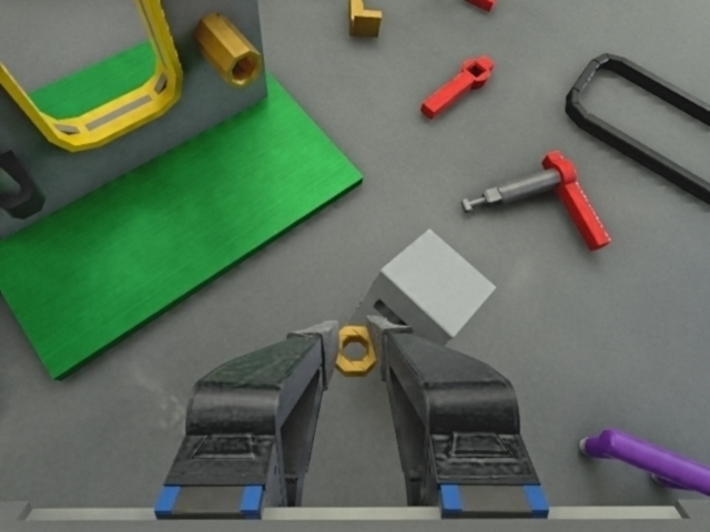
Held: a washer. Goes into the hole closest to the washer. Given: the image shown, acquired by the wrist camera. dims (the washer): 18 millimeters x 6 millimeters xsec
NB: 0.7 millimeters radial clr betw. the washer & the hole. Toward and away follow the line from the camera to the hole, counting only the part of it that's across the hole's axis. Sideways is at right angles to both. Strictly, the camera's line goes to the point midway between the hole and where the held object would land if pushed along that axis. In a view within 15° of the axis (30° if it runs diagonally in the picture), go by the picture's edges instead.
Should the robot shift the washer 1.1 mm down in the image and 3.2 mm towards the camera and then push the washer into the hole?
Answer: No. That move goes the wrong way. Swing the washer's back end 13 degrees towards the camera, pivoting on its leading end. Roll it 12 degrees clockwise, as seen from its back end. Move the washer 1.1 mm down in the image and 3.2 mm away from the camera. Then guide it straight in.

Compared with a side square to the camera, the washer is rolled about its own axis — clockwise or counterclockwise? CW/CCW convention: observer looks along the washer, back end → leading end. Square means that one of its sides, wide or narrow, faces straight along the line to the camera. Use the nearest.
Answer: Counterclockwise

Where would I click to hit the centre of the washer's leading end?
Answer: [371, 335]

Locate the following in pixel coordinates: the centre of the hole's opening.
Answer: [392, 318]

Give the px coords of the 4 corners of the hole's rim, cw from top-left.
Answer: [378, 297], [414, 331], [406, 339], [372, 306]

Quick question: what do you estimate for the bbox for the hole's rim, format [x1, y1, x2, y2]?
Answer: [372, 297, 414, 339]

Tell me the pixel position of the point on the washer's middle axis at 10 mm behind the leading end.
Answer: [352, 352]

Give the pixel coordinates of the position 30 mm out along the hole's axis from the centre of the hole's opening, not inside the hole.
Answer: [344, 364]

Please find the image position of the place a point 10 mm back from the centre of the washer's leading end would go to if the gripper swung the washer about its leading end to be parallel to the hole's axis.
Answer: [354, 351]

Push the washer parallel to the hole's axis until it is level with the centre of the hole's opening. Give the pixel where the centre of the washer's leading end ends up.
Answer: [394, 313]
